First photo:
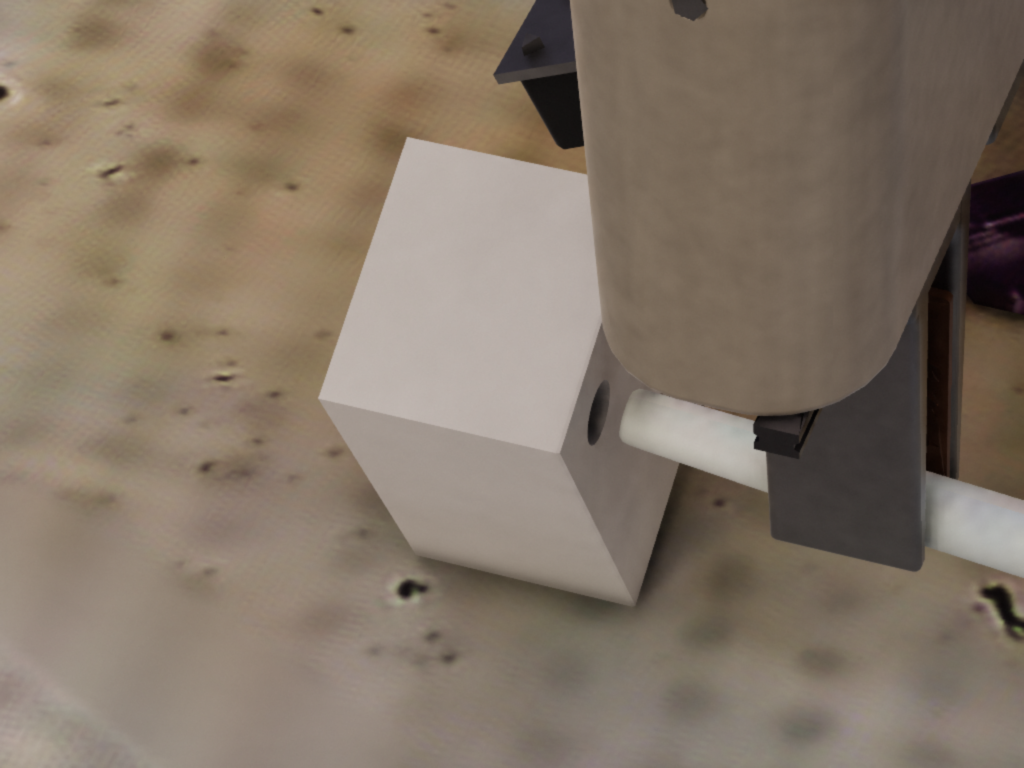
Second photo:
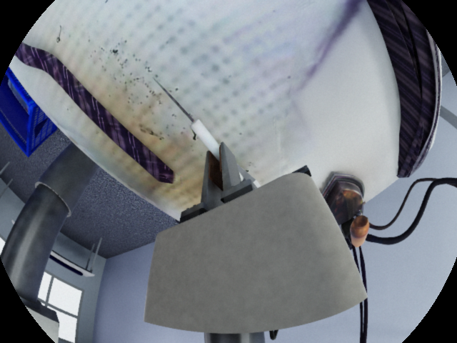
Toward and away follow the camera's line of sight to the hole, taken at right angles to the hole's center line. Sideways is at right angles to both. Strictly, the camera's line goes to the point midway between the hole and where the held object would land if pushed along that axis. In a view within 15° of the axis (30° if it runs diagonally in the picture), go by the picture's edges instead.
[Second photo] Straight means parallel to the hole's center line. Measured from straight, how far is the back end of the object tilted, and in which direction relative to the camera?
6°, away from the camera

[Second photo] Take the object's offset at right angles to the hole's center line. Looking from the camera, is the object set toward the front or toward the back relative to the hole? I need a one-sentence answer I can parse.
It is set toward the front.

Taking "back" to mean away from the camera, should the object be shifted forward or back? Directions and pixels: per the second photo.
back
